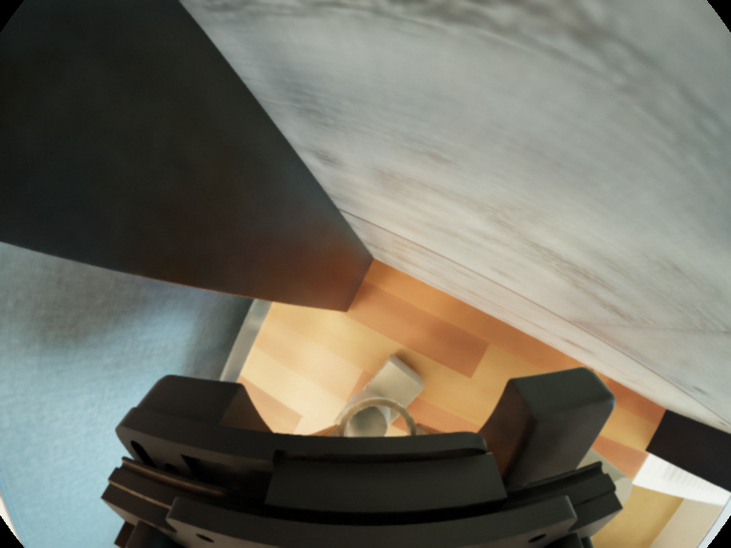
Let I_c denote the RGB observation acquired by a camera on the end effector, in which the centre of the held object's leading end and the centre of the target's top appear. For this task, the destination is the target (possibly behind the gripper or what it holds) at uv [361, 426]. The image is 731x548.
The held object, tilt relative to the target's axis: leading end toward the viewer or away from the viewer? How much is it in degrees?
away, 15°
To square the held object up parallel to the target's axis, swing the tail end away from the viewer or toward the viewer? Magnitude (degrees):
away, 15°
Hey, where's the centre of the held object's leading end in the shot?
(377, 432)
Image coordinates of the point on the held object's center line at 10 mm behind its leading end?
(377, 435)
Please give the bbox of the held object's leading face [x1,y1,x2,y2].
[340, 396, 414, 465]
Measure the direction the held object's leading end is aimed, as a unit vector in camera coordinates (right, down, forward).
[0.04, 0.34, 0.94]
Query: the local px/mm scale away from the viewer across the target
1.5
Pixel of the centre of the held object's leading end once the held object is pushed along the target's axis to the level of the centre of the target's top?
(378, 428)
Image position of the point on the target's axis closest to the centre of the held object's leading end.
(360, 429)
